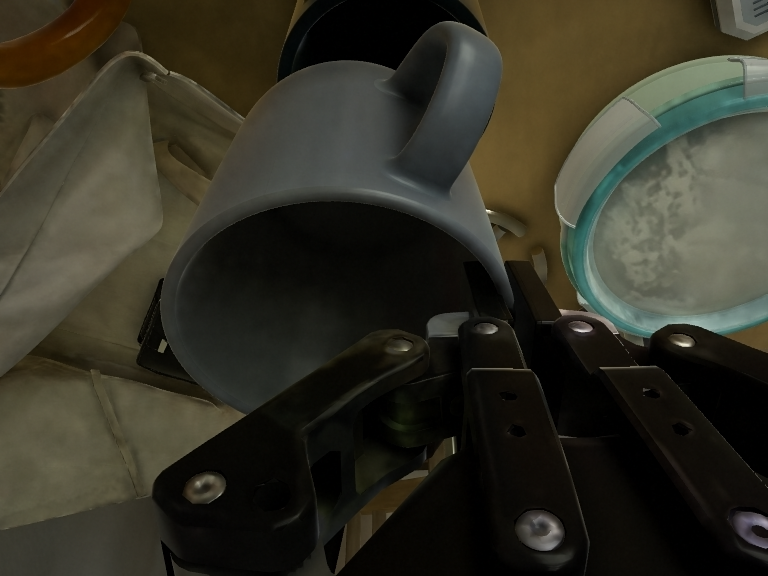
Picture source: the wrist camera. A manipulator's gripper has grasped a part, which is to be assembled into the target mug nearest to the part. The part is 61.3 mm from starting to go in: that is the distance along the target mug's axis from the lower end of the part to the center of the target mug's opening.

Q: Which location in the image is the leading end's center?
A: (351, 163)
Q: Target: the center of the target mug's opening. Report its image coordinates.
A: (386, 96)
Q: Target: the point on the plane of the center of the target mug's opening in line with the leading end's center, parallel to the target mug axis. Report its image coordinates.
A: (357, 89)
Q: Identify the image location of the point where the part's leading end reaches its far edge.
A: (349, 246)
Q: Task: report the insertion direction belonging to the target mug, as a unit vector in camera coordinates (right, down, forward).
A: [0.01, -0.67, 0.75]
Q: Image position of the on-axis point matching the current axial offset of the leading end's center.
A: (386, 171)
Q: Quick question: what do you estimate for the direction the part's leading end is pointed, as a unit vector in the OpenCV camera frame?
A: [-0.01, -0.68, 0.74]
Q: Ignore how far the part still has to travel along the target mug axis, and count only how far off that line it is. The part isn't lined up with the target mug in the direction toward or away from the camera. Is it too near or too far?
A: Too near
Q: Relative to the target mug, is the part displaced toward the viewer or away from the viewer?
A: Toward the viewer
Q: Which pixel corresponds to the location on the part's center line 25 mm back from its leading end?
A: (348, 204)
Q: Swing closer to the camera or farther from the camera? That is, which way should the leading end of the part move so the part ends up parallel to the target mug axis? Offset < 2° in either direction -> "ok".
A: ok
